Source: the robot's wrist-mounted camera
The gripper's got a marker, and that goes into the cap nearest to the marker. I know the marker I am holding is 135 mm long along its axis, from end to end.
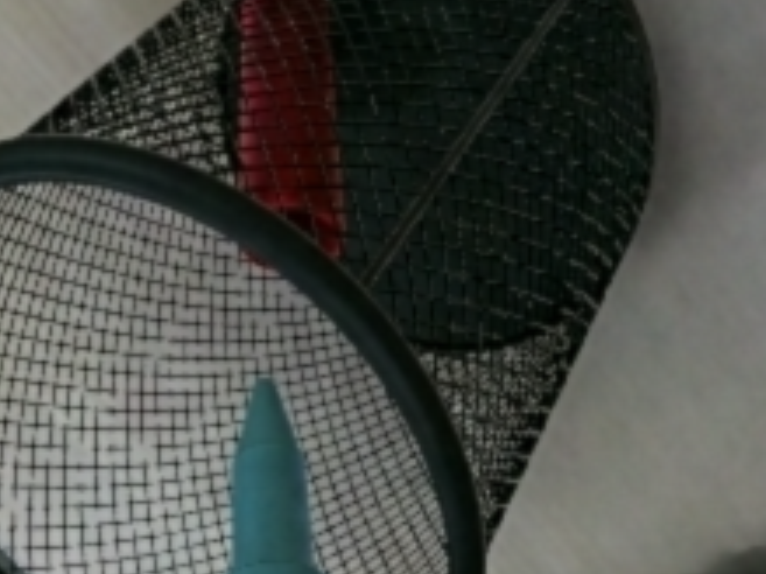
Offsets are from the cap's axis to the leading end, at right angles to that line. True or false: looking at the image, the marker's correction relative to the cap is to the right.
True
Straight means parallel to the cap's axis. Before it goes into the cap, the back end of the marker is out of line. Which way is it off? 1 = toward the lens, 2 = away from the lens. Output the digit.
1
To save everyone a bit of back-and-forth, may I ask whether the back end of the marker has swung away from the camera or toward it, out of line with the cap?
Toward
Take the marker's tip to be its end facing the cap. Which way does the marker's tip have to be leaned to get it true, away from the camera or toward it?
Toward
